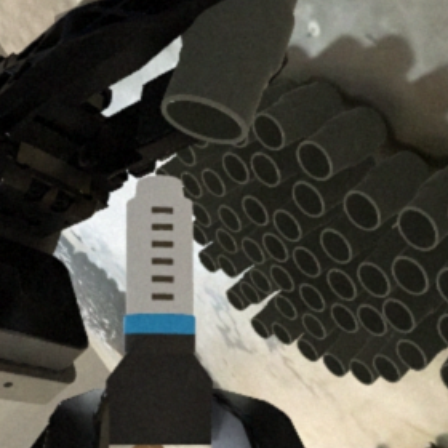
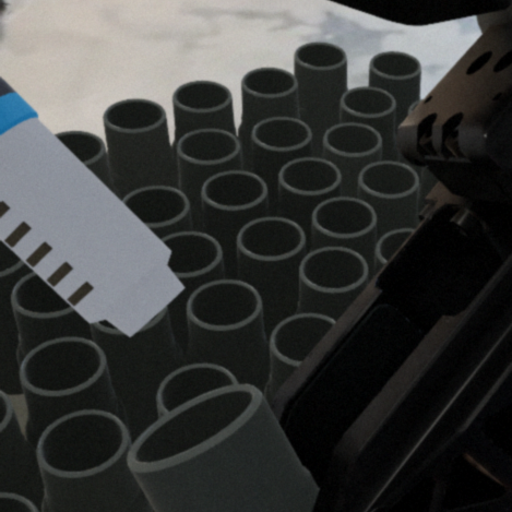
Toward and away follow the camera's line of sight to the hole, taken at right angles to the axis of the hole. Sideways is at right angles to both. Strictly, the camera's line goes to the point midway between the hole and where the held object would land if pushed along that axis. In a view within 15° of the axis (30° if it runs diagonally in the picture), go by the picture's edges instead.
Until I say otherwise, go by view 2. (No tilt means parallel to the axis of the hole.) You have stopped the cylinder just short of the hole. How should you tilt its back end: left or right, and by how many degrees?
Right, 15°
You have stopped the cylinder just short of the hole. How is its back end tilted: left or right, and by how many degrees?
Left, 15°
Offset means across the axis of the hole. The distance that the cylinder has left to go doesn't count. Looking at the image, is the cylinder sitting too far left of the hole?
No
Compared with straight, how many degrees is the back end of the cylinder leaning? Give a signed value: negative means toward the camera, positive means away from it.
+12°
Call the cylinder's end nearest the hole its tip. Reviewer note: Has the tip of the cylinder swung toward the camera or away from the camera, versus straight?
The tip has swung 12° toward the camera.
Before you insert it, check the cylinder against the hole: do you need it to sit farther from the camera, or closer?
Farther
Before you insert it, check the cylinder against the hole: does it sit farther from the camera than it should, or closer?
Closer
